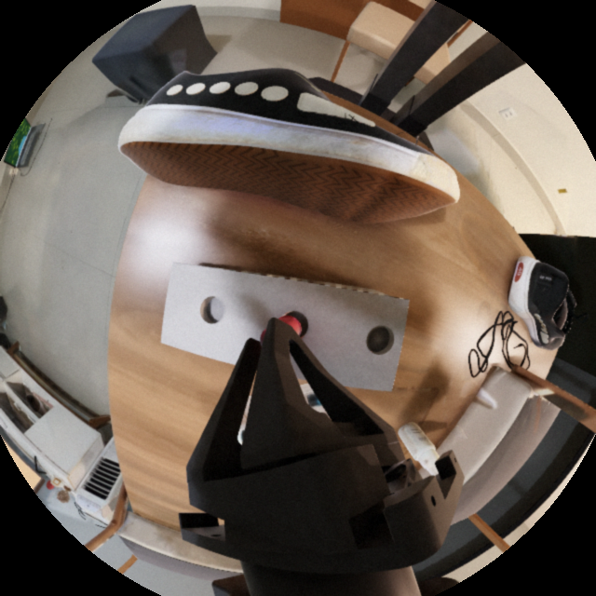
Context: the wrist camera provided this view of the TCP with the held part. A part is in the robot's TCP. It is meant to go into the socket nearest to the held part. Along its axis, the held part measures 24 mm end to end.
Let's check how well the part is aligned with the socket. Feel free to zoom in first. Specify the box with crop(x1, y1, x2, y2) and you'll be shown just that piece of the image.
crop(230, 280, 330, 380)
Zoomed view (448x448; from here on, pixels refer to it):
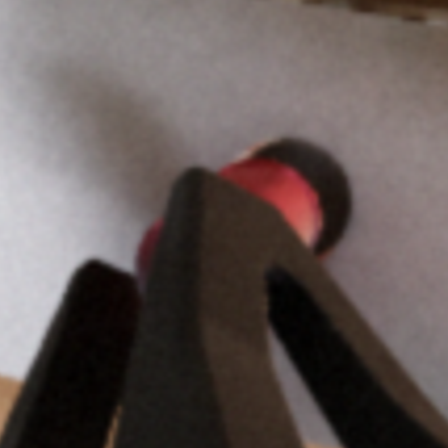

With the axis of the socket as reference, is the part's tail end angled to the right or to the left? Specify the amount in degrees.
Hard to tell from this view: somewhere between 29° left and 36° right. I'd look again from closer, or from another side.

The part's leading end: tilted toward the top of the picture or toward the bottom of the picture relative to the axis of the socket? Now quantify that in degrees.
Hard to tell from this view: probably between 52° up and 14° down. I'd look again from closer, or from another side.
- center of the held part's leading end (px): (261, 216)
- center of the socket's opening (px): (283, 204)
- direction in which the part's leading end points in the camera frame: [0.27, -0.20, 0.94]

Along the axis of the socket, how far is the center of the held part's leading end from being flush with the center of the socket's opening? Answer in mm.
Unclear when looking along the axis: about 1 to 17 mm. A look from the side would help.
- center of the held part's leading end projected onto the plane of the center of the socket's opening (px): (265, 213)
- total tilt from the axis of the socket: 19°
